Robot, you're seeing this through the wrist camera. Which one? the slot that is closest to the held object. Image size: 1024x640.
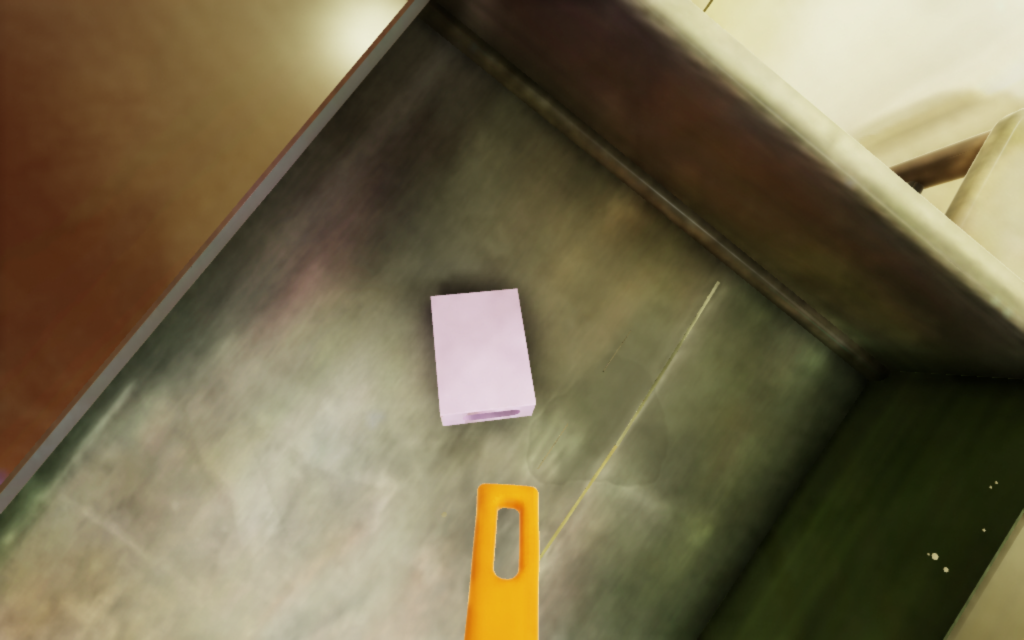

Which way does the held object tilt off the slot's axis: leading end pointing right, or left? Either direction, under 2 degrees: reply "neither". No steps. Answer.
Right
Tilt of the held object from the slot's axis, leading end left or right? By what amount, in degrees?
8 degrees right
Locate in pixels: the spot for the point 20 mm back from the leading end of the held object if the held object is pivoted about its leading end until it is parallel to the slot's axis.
(516, 548)
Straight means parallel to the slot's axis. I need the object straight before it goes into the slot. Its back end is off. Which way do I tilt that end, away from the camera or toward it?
Away from the camera.
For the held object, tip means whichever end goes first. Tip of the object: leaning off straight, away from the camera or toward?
Away
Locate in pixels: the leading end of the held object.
(508, 486)
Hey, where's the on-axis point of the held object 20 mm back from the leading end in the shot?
(506, 539)
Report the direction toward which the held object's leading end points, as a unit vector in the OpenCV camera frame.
[0.03, -0.56, 0.83]
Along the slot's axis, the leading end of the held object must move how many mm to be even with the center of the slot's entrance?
27 mm
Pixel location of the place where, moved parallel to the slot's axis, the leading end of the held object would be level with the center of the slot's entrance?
(498, 411)
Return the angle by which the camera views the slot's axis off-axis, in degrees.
75
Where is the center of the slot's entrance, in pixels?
(491, 415)
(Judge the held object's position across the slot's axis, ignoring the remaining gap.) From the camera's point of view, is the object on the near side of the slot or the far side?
The near side.
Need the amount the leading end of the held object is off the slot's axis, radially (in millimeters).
5
